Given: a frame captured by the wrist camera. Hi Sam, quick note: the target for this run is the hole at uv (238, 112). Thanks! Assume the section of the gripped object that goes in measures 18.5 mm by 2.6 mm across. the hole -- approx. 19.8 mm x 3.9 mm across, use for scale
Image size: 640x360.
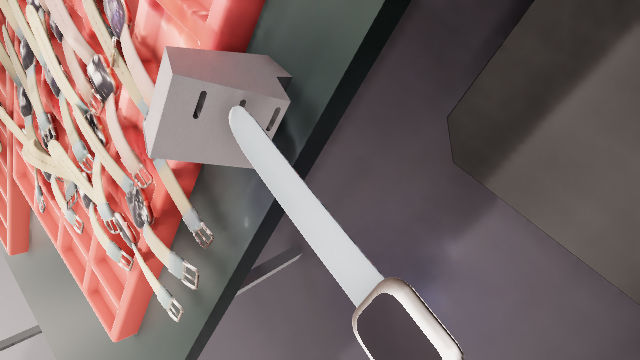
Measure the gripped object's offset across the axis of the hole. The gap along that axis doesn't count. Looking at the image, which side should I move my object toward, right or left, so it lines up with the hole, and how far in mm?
Right, 3.8 mm

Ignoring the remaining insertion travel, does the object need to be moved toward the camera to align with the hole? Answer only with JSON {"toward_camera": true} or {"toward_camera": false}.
{"toward_camera": false}

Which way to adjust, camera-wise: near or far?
Far.

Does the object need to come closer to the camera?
No.

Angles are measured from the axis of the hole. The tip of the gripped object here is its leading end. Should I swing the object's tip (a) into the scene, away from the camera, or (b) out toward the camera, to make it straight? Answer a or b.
a

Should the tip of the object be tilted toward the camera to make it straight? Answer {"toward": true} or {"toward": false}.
{"toward": false}

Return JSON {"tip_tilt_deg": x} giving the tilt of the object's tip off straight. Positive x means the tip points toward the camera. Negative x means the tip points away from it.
{"tip_tilt_deg": 5}

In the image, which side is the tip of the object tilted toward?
Left

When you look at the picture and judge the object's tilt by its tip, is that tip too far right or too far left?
The tip is too far left.

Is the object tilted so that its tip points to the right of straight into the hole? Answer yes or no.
no
